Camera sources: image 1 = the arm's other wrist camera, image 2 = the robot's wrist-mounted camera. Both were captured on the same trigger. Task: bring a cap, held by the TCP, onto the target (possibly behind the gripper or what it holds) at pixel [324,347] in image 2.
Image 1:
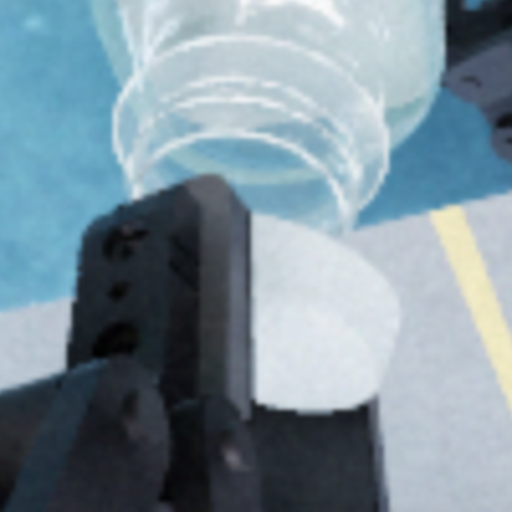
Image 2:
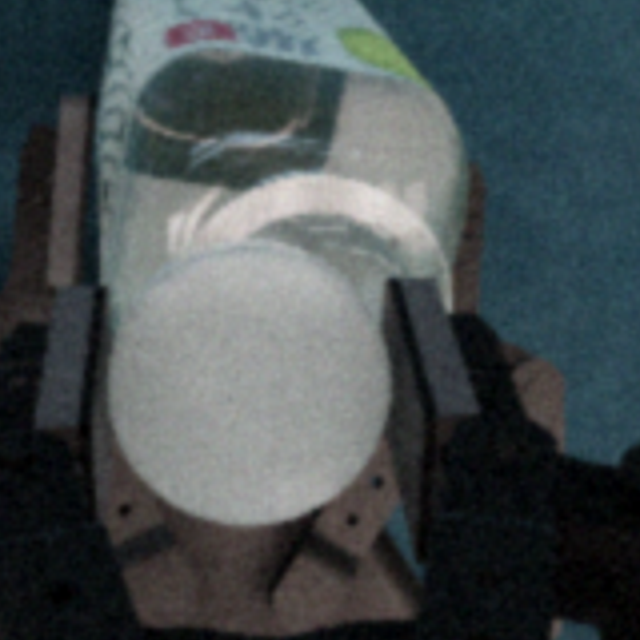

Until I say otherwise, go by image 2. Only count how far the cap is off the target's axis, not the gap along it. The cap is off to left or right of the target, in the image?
Left
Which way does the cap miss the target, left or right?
left
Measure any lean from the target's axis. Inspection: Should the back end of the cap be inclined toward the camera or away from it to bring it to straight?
The back end should be inclined 15° away from the camera.
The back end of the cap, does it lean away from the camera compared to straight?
No
